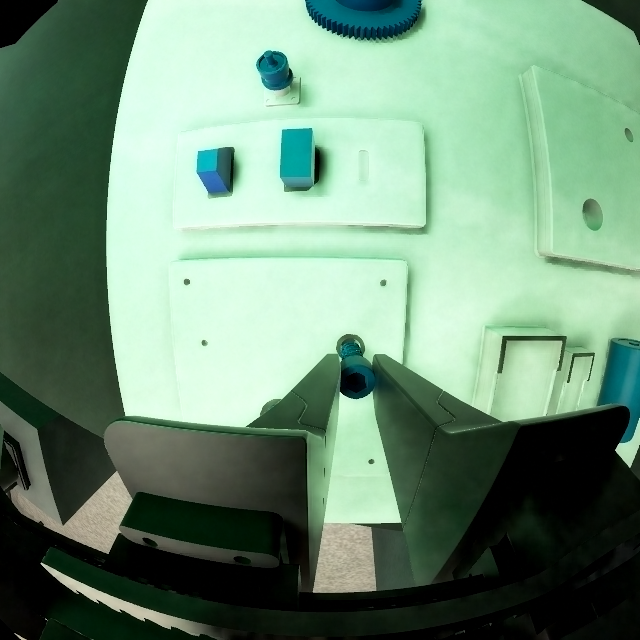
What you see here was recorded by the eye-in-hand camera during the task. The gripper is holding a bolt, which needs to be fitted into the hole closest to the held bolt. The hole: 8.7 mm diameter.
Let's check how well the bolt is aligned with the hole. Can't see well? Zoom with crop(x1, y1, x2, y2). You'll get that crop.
crop(320, 300, 420, 400)
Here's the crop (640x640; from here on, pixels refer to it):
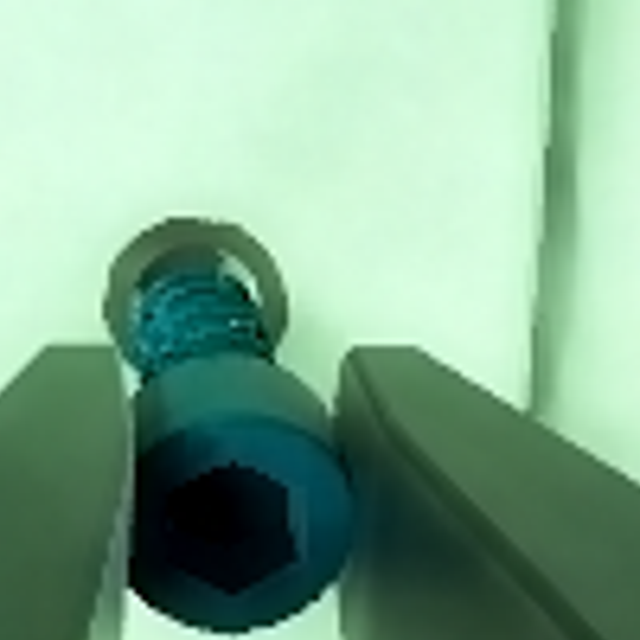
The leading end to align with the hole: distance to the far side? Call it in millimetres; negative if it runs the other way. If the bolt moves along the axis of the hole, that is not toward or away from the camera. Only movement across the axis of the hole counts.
2
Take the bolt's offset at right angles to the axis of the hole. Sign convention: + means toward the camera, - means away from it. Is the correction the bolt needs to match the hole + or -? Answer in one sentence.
The correction is -.
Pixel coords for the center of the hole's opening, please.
[195, 305]
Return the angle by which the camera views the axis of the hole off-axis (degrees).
16
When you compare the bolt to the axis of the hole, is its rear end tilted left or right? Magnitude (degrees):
1 degree right
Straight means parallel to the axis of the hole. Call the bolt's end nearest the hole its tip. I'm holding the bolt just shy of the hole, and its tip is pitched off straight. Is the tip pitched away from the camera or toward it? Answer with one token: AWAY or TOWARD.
TOWARD
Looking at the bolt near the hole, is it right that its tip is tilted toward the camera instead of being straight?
Yes
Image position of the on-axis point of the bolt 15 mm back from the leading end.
[212, 425]
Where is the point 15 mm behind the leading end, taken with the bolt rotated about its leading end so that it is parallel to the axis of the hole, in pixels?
[204, 398]
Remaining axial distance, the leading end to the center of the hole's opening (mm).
12 mm
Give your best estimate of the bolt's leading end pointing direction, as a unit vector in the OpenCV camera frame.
[0.03, -0.29, 0.96]
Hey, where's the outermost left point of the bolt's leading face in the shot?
[130, 332]
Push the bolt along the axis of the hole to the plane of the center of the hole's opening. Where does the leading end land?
[190, 276]
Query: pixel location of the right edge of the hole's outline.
[258, 298]
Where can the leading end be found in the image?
[196, 325]
